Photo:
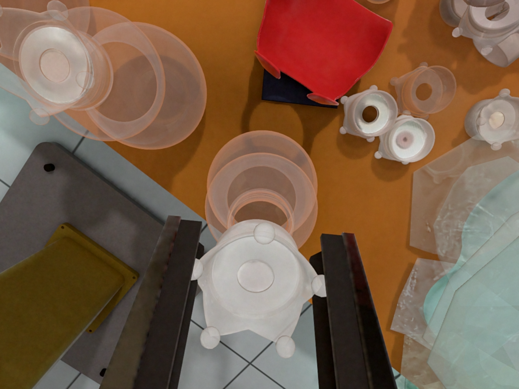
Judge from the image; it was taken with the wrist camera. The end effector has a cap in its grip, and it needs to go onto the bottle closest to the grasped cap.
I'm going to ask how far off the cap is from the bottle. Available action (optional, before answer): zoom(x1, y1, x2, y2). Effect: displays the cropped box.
zoom(150, 160, 320, 330)
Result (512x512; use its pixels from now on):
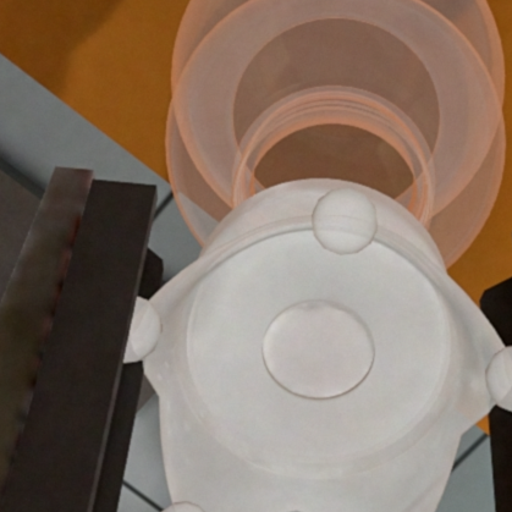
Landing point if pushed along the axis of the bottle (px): [325, 220]
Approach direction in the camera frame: [0.02, -0.25, 0.97]
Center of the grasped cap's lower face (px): [320, 300]
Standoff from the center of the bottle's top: 32 mm
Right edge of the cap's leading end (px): [449, 307]
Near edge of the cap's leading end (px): [326, 178]
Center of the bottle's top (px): [331, 207]
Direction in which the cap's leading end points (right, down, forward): [0.01, -0.23, 0.97]
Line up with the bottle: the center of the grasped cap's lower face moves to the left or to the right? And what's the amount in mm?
Right, 1 mm
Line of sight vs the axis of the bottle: 21 degrees
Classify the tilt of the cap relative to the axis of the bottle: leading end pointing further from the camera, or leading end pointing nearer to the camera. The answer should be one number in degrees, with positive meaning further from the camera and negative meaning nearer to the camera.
+1
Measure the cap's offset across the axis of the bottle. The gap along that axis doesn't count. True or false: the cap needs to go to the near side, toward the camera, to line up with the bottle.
True
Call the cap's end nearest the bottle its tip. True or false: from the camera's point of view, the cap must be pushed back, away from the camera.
False
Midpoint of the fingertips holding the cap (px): [331, 235]
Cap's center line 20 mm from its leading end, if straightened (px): [315, 374]
